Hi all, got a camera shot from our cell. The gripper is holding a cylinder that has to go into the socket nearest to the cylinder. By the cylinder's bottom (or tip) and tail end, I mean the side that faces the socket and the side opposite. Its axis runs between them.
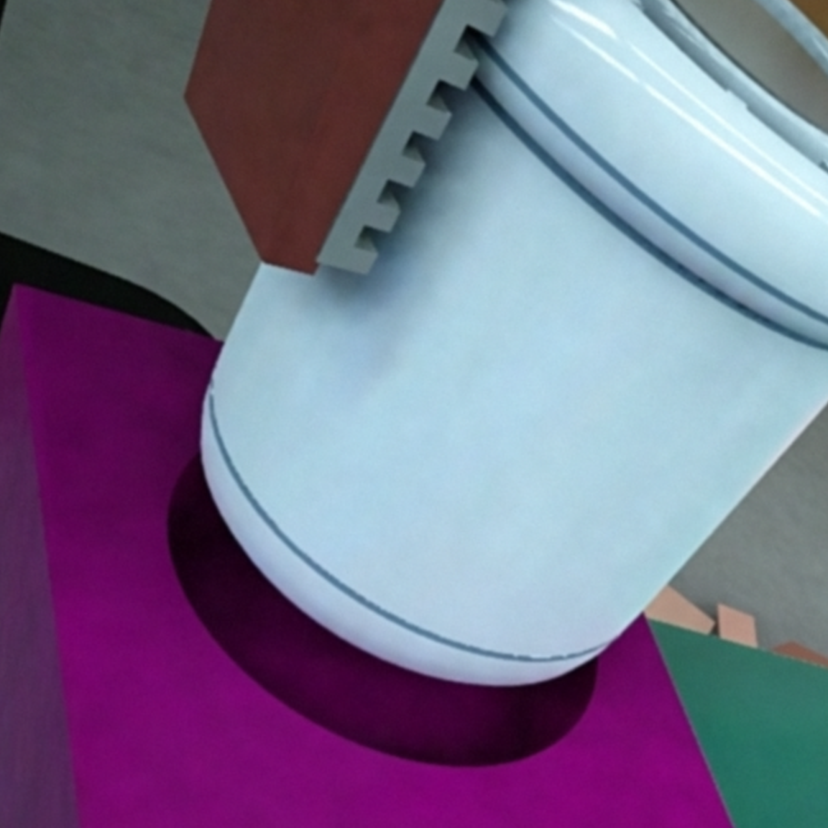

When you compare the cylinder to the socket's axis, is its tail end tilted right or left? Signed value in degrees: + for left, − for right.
0

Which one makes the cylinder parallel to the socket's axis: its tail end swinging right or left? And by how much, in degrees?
0°

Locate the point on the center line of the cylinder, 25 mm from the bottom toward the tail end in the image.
[527, 367]

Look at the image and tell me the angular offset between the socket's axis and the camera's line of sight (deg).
50

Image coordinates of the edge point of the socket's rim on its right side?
[593, 696]

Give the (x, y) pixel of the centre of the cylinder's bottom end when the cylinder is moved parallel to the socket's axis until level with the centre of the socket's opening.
[397, 563]

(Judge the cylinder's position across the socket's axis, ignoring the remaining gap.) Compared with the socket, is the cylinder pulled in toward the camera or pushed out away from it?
Pushed out

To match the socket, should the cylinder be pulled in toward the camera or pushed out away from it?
Pulled in

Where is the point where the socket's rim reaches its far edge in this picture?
[475, 477]

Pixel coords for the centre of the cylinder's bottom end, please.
[422, 524]

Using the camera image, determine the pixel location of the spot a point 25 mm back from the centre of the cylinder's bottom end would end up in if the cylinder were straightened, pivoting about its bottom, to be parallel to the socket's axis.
[526, 366]

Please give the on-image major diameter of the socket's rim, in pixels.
467

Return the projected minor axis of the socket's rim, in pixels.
293

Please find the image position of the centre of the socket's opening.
[407, 581]
